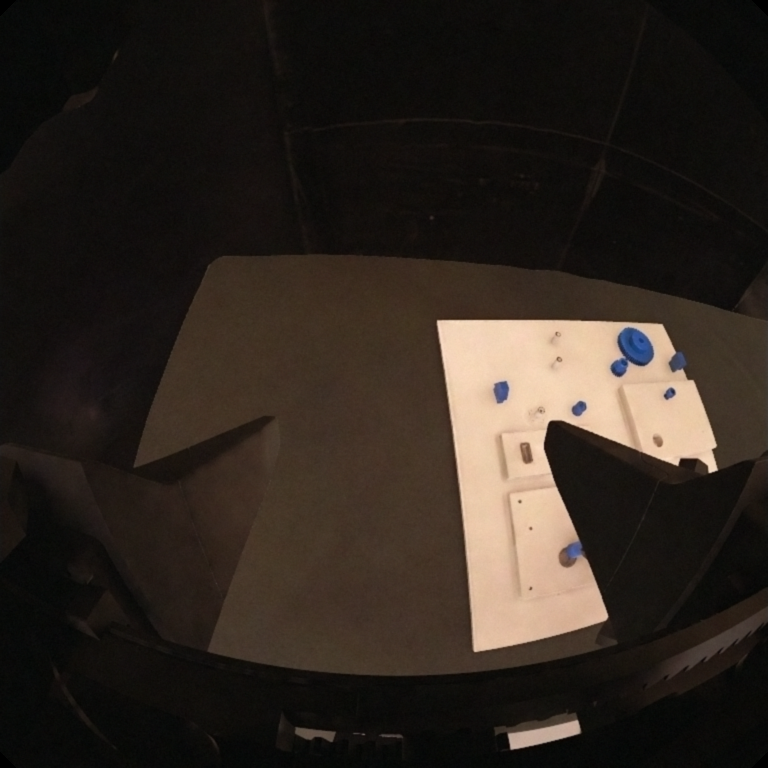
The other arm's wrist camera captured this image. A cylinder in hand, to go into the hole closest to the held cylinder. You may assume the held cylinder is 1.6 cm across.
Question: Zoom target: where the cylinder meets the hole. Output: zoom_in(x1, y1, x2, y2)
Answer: zoom_in(510, 520, 610, 620)
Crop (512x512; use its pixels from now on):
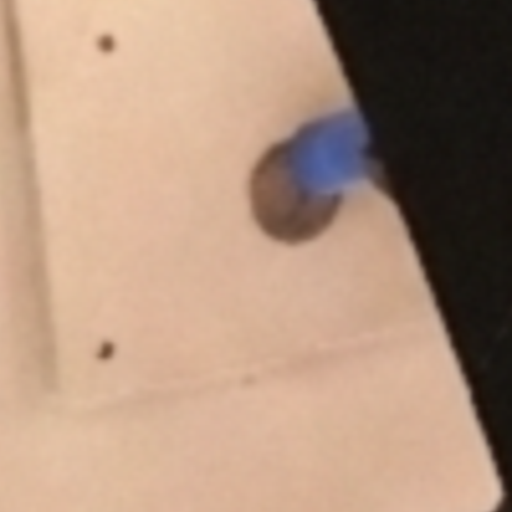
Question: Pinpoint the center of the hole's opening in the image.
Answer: (295, 191)
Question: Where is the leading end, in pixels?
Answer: (320, 156)
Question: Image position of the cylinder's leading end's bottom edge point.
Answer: (325, 194)
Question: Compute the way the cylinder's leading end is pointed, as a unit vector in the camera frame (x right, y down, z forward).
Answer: [-0.07, 0.54, 0.84]
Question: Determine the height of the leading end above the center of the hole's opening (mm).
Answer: 5 mm
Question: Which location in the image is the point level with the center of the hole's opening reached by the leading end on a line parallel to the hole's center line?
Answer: (308, 158)
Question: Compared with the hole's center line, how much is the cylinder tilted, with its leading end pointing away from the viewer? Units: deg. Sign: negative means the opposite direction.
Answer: -4
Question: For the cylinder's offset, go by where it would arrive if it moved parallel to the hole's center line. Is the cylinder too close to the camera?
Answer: No.
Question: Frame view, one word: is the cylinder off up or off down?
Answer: up
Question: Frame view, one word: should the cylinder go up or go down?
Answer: down
